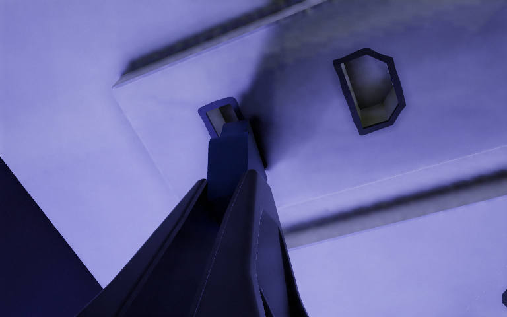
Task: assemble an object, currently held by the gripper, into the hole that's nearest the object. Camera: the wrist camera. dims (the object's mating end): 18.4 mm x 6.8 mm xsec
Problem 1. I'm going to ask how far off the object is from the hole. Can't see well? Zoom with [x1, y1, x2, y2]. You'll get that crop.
[180, 40, 340, 200]
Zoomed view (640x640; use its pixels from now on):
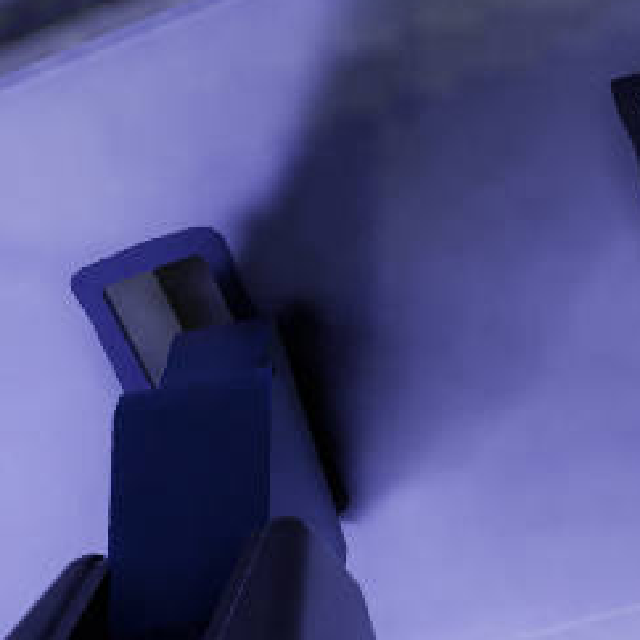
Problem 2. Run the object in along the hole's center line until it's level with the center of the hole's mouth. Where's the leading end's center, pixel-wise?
(267, 428)
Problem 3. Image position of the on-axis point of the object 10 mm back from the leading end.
(244, 531)
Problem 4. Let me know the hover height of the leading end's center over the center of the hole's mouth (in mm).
2.2
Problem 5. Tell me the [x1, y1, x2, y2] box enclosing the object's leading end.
[172, 313, 348, 566]
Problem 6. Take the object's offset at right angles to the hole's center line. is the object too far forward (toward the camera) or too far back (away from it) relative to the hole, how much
too far back, 1.3 mm
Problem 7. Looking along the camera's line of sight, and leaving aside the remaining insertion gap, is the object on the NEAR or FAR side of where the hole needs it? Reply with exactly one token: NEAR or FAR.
FAR
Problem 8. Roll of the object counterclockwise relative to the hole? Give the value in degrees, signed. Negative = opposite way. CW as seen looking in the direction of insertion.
-8
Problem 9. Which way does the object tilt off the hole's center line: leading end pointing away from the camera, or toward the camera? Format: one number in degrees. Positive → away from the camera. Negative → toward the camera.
-1
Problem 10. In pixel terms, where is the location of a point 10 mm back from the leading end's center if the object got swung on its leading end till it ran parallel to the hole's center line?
(242, 528)
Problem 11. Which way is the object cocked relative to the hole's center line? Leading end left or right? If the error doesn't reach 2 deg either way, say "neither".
neither
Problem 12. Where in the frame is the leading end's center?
(263, 445)
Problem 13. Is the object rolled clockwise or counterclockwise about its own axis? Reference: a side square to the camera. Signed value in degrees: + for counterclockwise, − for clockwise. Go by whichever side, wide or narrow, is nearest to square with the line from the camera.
27
